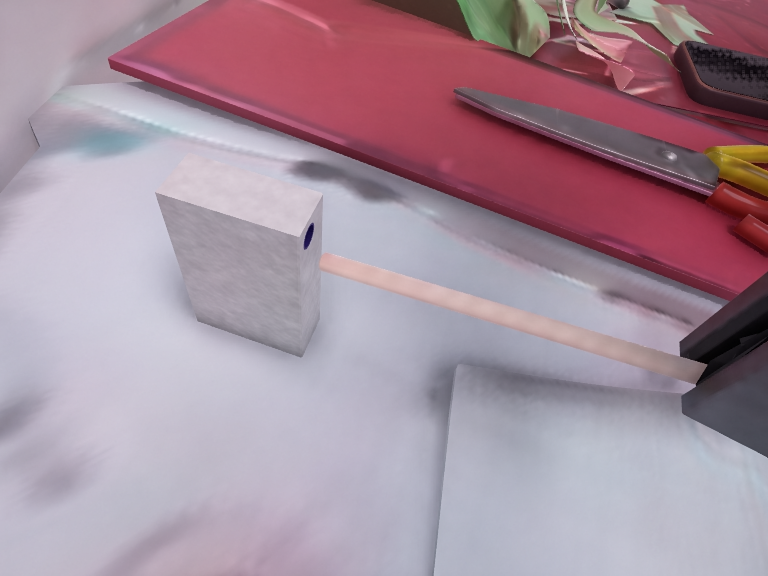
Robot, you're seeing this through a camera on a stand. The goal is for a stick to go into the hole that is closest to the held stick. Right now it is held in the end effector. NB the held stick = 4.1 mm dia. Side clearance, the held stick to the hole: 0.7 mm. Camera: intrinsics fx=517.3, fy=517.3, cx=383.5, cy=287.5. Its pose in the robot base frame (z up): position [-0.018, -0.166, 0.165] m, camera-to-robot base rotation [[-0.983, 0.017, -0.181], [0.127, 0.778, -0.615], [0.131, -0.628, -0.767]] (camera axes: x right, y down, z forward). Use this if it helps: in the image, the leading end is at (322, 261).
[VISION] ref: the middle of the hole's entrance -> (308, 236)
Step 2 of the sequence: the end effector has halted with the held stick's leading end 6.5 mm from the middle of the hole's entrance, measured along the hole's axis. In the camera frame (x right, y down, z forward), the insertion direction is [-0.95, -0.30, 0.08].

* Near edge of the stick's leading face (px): (318, 260)
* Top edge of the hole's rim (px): (312, 224)
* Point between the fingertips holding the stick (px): (732, 398)
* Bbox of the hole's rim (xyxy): [304, 224, 313, 247]
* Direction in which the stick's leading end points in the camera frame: [-0.93, -0.28, 0.22]
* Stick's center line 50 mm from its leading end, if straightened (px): (548, 332)
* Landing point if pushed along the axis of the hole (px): (294, 252)

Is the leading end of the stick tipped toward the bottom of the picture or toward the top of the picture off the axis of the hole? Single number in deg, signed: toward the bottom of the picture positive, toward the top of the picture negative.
1

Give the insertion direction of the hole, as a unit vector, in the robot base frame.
[0.91, -0.40, 0.00]

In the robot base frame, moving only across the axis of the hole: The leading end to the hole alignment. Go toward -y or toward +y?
-y

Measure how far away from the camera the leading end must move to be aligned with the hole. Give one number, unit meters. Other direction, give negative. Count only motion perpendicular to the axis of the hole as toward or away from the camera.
0.0083

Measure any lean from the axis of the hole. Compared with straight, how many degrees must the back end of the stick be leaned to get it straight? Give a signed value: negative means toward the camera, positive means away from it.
+8°

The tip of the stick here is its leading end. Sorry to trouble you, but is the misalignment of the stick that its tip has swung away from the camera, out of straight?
Yes

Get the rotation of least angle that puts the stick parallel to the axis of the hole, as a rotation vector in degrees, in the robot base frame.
[-3, -6, 5]

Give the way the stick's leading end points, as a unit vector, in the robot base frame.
[0.87, -0.48, -0.12]

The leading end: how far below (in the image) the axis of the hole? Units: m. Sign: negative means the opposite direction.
0.0044

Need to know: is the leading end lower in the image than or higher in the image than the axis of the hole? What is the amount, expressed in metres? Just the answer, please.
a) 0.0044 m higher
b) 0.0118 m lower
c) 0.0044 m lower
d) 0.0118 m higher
c
